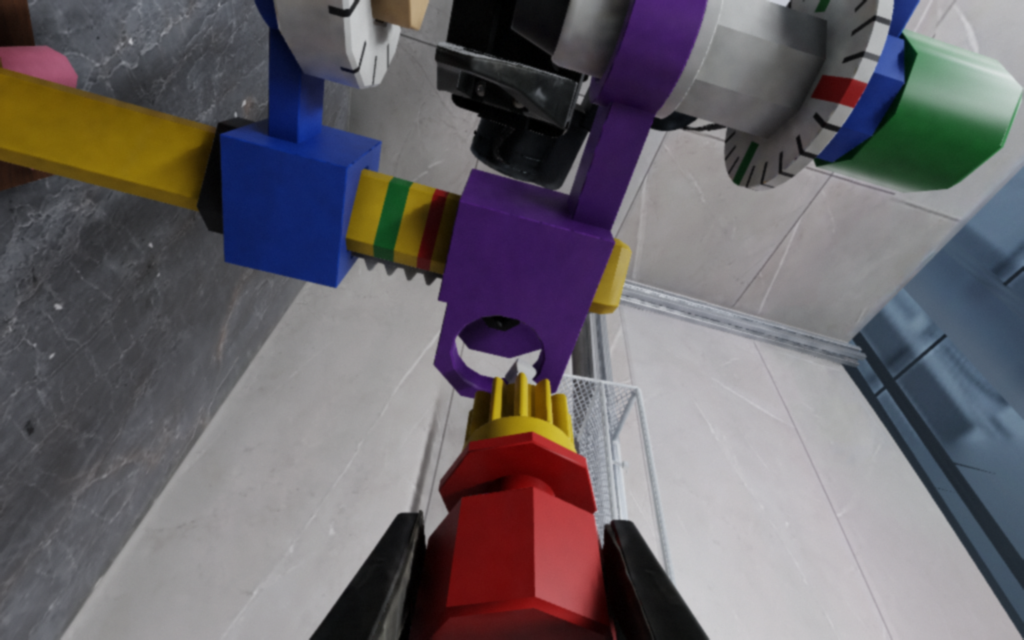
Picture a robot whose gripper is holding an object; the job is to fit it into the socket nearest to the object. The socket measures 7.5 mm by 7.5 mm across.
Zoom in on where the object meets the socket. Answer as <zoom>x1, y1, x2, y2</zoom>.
<zoom>430, 280, 620, 470</zoom>
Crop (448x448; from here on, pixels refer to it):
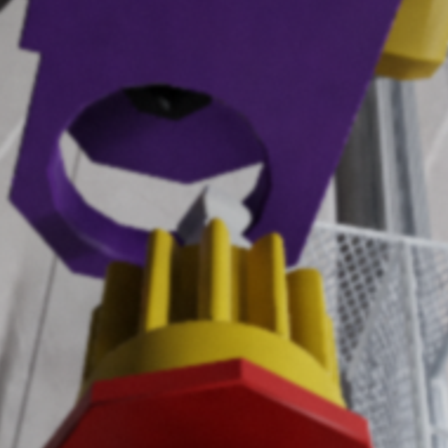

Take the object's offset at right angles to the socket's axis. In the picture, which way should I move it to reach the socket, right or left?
left

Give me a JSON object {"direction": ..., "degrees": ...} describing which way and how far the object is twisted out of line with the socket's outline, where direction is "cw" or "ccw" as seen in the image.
{"direction": "ccw", "degrees": 15}

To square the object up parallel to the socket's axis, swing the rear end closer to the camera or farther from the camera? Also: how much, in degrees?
Farther, 1 deg

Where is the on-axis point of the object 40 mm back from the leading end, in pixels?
(209, 429)

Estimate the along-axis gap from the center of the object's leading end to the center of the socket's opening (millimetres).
33 mm

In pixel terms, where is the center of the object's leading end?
(213, 202)

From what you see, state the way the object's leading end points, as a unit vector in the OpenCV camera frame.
[0.03, -0.48, 0.87]

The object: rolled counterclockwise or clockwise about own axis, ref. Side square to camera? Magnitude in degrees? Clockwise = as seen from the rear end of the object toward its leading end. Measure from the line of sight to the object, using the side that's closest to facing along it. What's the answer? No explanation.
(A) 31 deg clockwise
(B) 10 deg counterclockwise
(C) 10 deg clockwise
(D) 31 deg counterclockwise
A

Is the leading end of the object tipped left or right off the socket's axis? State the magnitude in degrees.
0 deg

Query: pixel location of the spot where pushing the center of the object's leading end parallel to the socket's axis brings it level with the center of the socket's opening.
(216, 79)

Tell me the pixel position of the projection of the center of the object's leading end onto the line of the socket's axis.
(157, 199)

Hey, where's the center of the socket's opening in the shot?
(168, 76)

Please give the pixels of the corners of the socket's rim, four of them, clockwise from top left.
(133, 75), (169, 44), (204, 77), (168, 106)
